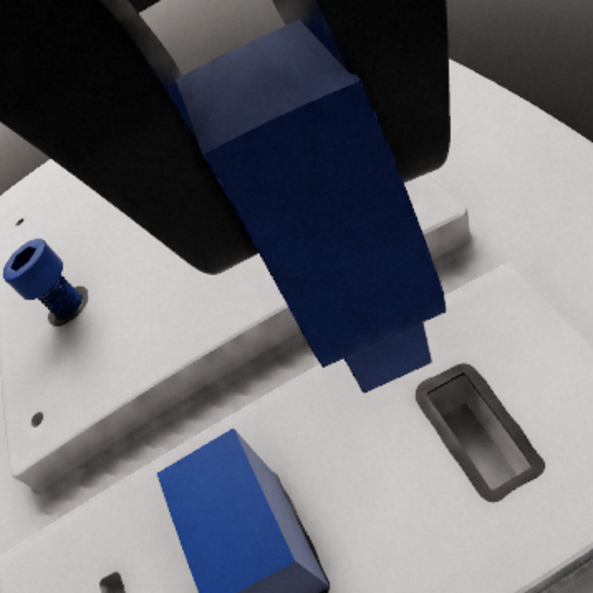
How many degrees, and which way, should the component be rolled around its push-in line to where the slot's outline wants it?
8° counterclockwise.
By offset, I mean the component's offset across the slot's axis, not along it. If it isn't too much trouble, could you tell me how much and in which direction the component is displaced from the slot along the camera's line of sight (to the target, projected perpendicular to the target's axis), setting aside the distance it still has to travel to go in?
2.5 mm toward the camera
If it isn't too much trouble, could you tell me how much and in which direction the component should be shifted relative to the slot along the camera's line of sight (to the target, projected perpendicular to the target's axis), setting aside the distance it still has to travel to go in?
2.5 mm away from the camera
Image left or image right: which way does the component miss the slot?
Image left
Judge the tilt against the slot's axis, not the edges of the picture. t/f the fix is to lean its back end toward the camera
false
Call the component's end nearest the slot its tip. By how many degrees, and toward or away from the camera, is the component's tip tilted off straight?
8 degrees, away from the camera.
